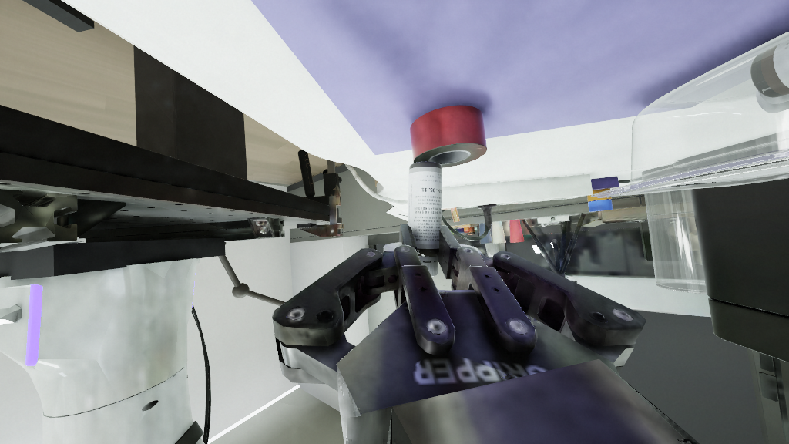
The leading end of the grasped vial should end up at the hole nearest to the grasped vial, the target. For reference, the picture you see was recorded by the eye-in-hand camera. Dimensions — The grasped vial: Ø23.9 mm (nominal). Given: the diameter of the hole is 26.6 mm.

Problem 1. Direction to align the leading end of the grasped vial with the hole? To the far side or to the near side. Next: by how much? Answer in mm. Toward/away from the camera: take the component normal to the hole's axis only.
Hard to tell from this view: somewhere between 0.0 mm and 11.0 mm to the far side. I'd look again from closer, or from another side.
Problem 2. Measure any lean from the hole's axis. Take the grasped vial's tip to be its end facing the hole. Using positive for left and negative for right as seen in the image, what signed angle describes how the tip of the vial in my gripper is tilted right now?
-7°
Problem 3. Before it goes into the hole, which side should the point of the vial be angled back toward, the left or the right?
It should be angled back toward the left.
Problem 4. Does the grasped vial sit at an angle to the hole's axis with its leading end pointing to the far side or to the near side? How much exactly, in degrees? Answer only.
0°
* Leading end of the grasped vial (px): [425, 165]
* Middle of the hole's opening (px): [449, 158]
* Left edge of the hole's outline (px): [430, 160]
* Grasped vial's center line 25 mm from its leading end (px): [424, 200]
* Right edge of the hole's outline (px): [468, 155]
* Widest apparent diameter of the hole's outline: 38 px
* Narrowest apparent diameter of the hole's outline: 11 px
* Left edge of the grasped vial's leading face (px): [409, 165]
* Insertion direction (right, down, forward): [-0.09, -0.99, 0.05]
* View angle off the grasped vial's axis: 75°
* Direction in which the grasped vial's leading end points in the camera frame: [0.03, -1.00, 0.02]
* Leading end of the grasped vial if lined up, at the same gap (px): [449, 163]
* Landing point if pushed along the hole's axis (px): [425, 160]
